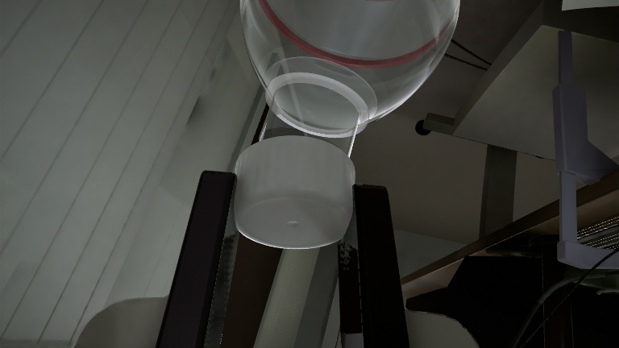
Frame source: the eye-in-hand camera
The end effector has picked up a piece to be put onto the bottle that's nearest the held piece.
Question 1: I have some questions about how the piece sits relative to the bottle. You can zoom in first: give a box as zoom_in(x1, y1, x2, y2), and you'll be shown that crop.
zoom_in(170, 0, 460, 290)
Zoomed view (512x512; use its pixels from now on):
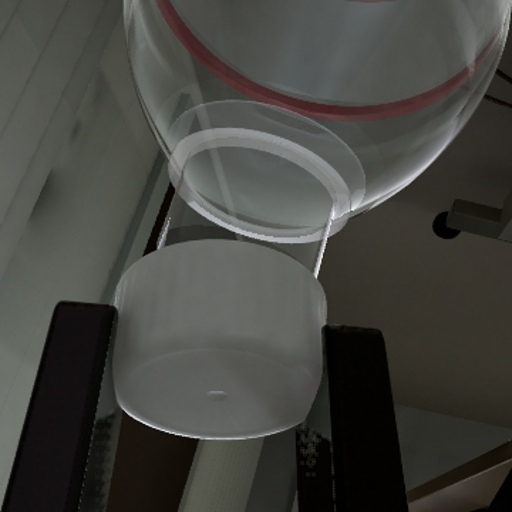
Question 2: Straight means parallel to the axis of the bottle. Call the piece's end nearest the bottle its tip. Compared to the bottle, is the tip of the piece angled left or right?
Left.
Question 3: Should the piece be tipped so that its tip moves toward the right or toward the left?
Its tip should move toward the right.
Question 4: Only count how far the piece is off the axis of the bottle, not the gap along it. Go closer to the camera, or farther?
Farther.
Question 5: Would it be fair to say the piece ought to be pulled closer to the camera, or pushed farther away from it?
pushed
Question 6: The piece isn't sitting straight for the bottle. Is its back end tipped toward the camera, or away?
Toward
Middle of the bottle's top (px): (257, 196)
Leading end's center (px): (221, 308)
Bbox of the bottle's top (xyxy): [166, 135, 350, 245]
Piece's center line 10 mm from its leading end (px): (217, 375)
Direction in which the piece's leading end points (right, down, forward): [0.02, -0.81, 0.58]
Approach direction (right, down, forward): [0.27, -0.89, 0.37]
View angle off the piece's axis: 55 degrees
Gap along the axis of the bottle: 22 mm
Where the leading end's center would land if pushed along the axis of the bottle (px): (264, 172)
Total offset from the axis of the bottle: 7 mm
